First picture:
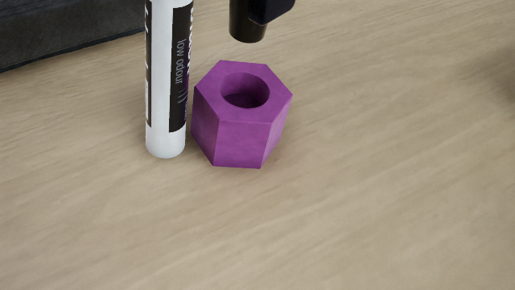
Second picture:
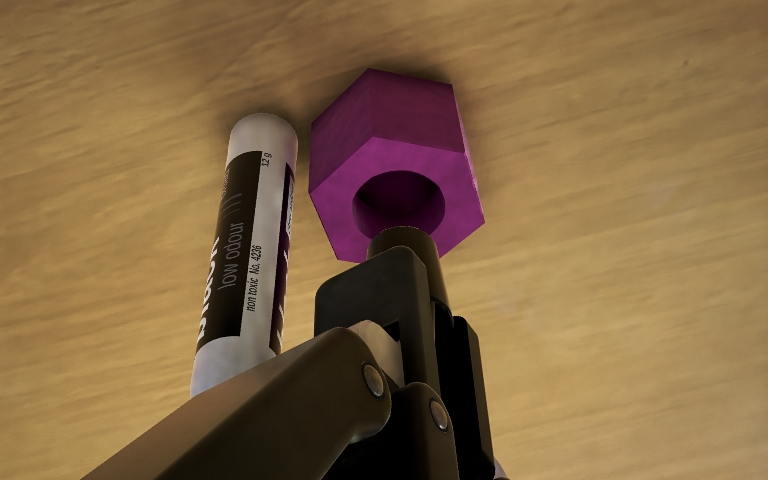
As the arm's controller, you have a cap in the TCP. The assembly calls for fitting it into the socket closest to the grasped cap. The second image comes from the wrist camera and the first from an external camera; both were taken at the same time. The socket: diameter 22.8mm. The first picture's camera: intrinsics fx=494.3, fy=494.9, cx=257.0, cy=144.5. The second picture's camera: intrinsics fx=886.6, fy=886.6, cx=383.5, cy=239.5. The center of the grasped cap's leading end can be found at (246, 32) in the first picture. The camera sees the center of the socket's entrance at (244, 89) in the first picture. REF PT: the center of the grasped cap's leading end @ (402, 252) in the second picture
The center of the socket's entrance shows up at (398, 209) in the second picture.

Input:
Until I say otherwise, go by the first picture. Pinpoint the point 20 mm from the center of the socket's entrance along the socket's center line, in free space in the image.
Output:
(251, 54)
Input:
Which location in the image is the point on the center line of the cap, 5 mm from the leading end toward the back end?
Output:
(248, 22)
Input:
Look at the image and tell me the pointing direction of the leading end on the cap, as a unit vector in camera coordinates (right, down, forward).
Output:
[-0.15, 0.64, 0.76]
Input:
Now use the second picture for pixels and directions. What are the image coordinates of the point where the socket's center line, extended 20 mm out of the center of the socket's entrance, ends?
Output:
(403, 262)
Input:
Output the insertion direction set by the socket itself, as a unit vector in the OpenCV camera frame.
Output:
[-0.04, -0.63, 0.77]
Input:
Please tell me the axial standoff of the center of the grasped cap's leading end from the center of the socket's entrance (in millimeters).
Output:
25.7 mm
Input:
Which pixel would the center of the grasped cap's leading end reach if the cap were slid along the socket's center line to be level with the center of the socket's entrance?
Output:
(396, 183)
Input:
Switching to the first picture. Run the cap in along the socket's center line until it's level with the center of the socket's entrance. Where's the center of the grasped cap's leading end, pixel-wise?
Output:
(238, 78)
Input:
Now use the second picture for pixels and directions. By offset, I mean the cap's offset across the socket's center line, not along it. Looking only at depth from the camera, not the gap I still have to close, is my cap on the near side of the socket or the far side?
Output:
It's on the near side.
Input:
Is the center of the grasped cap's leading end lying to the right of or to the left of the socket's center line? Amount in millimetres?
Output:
0.0 mm
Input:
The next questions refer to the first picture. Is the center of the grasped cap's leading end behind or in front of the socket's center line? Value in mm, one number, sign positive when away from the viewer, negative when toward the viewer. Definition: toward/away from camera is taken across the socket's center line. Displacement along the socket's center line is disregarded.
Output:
7.0
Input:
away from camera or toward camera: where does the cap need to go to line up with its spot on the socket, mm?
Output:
toward camera, 7.0 mm
